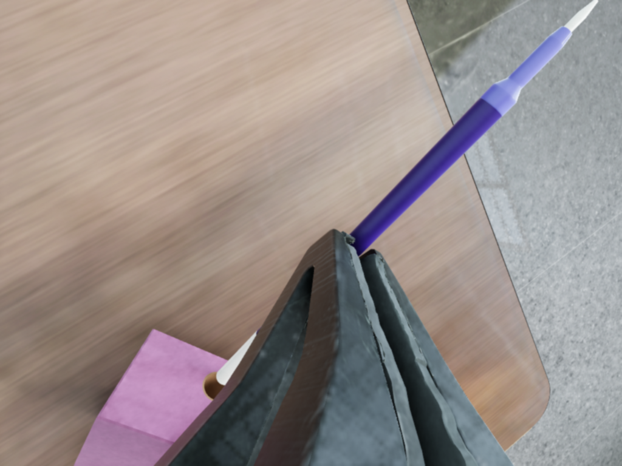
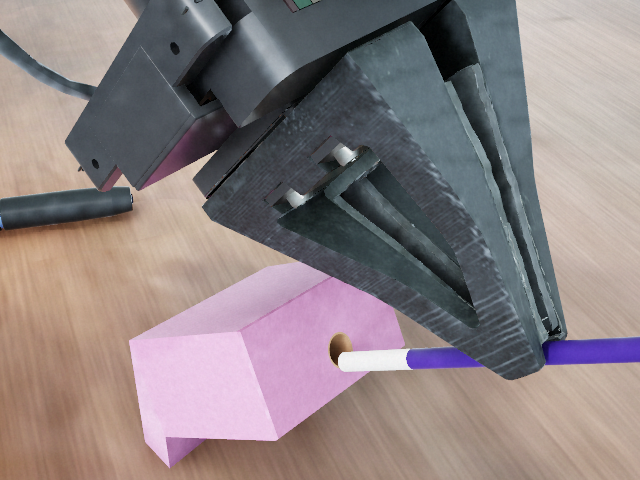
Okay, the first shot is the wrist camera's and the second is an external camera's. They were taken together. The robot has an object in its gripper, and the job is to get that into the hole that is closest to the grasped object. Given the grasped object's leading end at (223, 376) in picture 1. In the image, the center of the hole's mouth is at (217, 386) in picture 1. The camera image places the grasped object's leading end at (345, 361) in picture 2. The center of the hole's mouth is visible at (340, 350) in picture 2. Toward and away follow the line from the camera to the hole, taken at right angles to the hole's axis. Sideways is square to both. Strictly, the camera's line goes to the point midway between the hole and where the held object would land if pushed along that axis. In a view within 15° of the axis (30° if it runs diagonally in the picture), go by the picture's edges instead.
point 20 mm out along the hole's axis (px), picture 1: (243, 351)
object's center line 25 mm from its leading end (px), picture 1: (262, 338)
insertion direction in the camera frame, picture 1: [-0.52, 0.73, 0.44]
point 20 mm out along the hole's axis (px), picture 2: (396, 347)
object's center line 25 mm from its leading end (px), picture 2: (410, 359)
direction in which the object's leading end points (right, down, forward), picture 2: [-0.65, 0.12, 0.75]
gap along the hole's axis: 1 mm
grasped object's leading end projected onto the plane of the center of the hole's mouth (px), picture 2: (342, 362)
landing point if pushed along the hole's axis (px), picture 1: (222, 378)
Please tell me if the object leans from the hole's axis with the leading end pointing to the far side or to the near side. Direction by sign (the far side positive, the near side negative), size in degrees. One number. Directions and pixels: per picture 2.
5.1
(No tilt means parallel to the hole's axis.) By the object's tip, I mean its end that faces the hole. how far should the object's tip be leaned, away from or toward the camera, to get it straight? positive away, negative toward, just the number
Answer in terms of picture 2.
-5.1°
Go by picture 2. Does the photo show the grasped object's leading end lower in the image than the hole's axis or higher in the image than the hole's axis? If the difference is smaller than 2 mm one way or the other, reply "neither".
lower
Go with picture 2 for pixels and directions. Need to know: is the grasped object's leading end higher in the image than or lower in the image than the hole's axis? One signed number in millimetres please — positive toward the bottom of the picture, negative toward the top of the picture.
3
